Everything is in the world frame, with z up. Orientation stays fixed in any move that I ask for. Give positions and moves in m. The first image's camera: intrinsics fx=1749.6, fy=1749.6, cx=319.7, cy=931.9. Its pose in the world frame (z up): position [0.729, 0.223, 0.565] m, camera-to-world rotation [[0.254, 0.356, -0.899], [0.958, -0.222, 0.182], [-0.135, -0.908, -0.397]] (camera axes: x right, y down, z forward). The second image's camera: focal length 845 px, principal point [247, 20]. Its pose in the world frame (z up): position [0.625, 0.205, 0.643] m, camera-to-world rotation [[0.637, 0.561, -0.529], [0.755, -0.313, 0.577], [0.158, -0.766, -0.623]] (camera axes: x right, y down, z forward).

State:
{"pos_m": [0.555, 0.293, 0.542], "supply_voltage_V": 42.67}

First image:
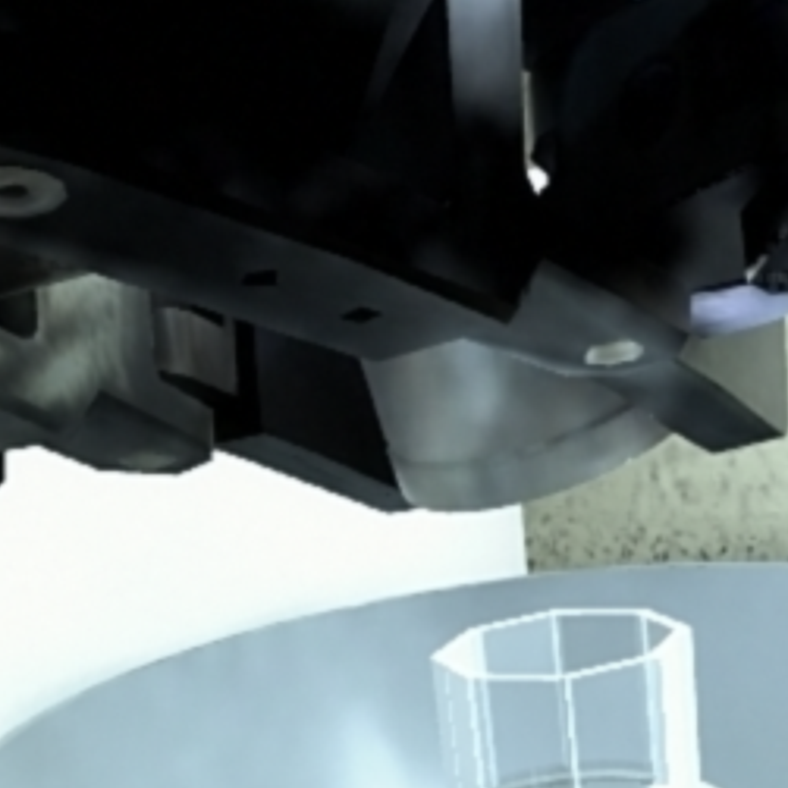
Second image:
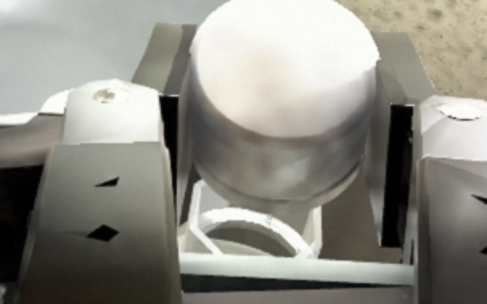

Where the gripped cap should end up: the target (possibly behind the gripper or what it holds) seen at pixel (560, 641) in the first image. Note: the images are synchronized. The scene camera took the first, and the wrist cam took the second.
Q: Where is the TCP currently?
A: [0.555, 0.293, 0.542]
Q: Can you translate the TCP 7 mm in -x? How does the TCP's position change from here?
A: [-0.007, 0.000, 0.000]
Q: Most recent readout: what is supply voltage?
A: 42.67 V
